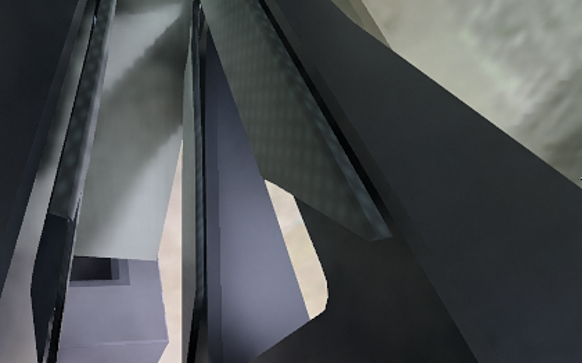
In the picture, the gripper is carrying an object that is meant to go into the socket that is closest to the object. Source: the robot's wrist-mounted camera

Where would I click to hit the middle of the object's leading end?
x=114, y=240

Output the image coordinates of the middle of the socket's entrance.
x=77, y=256

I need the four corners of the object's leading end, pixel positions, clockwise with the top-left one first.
x=74, y=221, x=153, y=227, x=156, y=260, x=72, y=255

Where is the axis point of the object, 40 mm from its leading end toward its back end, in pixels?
x=143, y=57

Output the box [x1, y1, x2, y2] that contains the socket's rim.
[34, 232, 119, 282]

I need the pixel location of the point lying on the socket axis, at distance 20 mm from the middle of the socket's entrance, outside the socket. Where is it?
x=83, y=210

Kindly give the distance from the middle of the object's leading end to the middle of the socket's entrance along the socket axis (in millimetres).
19.2 mm

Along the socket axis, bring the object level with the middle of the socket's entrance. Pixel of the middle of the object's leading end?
x=104, y=282

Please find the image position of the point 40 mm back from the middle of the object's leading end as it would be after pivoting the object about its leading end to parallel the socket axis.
x=146, y=106

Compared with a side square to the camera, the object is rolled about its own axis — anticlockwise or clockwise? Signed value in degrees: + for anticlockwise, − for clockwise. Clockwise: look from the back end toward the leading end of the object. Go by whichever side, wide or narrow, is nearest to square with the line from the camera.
7

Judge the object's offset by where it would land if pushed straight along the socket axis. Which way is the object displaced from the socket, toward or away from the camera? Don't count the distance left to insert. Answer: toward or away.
toward

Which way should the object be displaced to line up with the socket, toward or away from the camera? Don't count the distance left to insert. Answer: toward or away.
away

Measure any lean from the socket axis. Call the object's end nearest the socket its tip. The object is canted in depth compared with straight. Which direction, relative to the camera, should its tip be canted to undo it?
Away from the camera

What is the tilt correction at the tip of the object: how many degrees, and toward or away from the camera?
18° away from the camera

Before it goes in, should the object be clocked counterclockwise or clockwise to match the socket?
counterclockwise

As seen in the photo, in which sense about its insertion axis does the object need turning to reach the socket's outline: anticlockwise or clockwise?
anticlockwise

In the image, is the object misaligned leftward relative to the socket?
No

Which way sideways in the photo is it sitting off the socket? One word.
right
